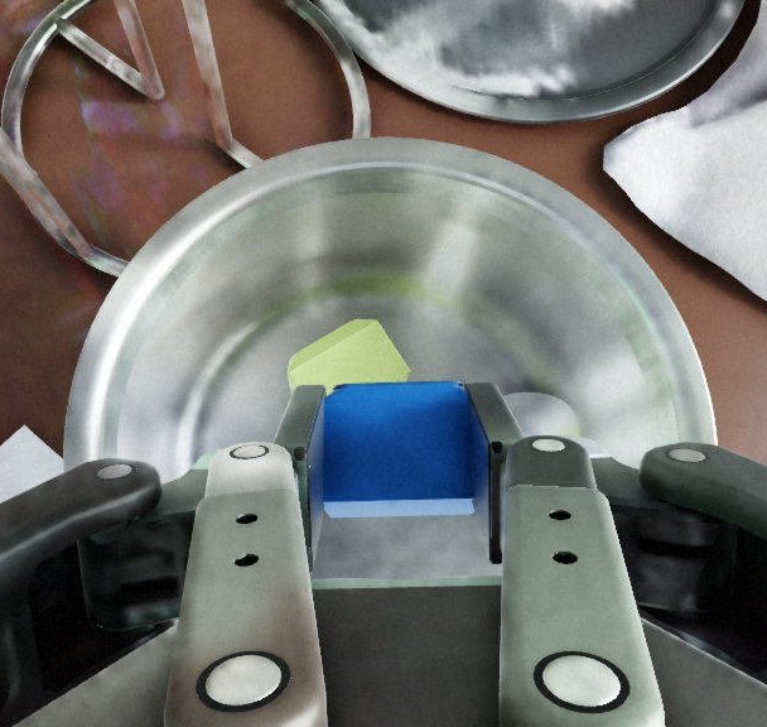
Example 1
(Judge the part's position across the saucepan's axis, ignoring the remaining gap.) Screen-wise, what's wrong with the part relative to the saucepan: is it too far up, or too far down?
It's too far down on the screen.

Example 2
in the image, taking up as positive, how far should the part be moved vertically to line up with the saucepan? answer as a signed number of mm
+8.5 mm

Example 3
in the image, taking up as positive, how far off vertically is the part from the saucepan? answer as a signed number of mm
-8.5 mm

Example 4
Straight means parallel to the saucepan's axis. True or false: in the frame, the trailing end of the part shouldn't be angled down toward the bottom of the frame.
False

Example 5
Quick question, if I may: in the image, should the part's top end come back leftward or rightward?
It should come back 6° rightward.

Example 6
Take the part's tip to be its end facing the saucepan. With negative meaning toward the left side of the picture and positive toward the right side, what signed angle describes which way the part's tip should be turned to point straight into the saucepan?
-6°

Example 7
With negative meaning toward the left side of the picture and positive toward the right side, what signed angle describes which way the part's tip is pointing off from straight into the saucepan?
+6°
